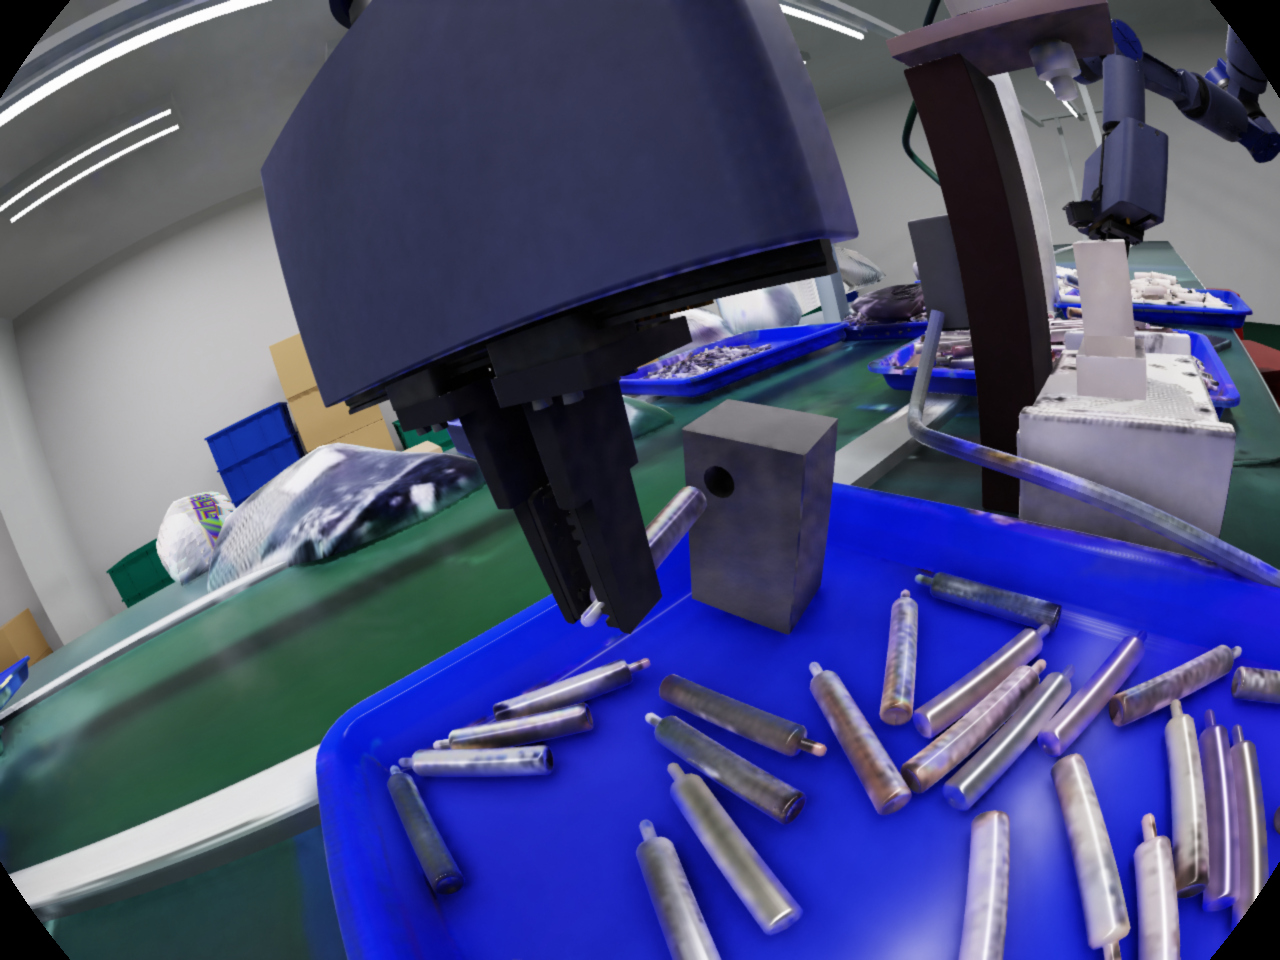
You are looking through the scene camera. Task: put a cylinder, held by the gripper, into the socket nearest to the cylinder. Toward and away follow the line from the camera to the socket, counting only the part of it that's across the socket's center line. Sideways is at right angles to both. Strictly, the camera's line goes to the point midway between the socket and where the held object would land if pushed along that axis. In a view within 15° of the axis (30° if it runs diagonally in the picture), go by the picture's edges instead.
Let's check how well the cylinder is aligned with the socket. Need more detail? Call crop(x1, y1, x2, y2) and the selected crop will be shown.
crop(580, 450, 770, 640)
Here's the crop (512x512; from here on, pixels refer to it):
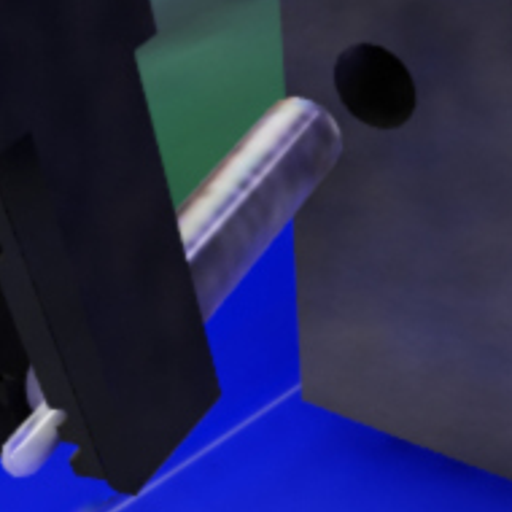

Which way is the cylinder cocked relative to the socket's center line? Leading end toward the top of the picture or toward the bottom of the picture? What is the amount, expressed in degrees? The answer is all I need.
Up, 6°

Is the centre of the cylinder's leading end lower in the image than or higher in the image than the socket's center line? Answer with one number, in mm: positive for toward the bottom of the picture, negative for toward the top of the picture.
-1.3

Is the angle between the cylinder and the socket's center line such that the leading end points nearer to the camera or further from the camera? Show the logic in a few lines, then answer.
If it were straight, the cylinder would be seen about 44° from end-on
It's seen about 40° from end-on
Its rear end leans 44 - 40 = 4° nearer to the camera, so its leading end points further from the camera
=> Further
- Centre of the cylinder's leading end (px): [305, 132]
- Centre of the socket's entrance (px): [374, 86]
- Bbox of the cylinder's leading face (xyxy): [267, 95, 343, 169]
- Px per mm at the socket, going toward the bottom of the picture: 7.5
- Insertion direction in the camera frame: [0.61, -0.42, 0.67]
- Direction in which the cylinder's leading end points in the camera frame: [0.50, -0.46, 0.73]
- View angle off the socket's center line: 41°

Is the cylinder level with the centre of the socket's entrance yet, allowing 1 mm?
No
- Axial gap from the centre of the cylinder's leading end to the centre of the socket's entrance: 14.2 mm
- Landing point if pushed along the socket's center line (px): [361, 84]
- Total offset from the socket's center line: 2.1 mm
